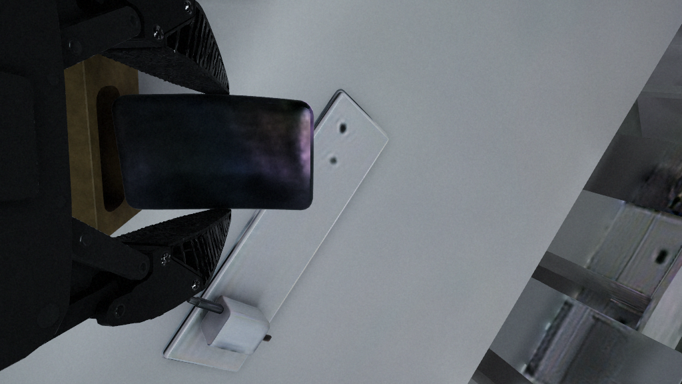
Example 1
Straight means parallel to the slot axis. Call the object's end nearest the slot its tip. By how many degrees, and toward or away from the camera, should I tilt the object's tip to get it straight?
4 degrees, toward the camera.
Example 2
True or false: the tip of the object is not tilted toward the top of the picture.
True
